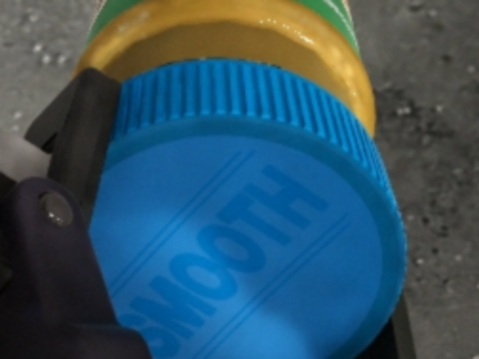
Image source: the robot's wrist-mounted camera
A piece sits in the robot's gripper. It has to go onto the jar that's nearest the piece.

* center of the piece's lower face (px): [216, 209]
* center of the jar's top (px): [218, 188]
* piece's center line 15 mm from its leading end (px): [217, 256]
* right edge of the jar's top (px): [372, 192]
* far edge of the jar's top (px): [215, 299]
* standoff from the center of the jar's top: 7 mm
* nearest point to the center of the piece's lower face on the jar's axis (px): [217, 210]
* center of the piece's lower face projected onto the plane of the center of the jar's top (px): [216, 187]

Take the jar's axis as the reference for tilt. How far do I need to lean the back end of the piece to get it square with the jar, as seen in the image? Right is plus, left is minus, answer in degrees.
-2°

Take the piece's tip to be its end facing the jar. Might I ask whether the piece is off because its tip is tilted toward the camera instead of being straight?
No

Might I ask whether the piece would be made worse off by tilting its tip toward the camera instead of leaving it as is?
No
